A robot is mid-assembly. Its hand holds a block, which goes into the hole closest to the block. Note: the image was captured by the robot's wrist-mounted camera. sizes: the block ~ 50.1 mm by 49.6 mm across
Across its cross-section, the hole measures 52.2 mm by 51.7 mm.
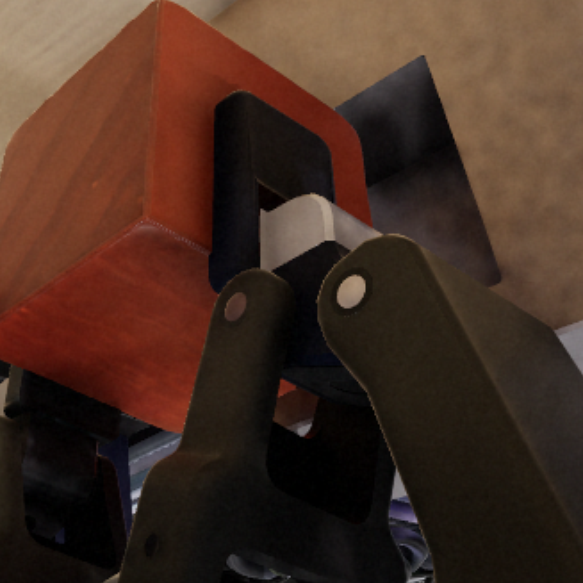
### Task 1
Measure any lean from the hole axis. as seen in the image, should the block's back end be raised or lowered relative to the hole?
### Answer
it should be lowered.
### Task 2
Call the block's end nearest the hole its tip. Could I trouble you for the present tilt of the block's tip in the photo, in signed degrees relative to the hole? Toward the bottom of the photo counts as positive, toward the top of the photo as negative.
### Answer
+2°
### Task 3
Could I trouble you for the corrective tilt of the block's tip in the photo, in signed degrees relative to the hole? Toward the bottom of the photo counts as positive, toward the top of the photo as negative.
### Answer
-2°
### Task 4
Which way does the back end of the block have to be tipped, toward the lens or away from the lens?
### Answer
Toward the lens
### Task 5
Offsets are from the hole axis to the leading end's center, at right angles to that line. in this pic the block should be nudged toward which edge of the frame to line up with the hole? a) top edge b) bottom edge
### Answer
a
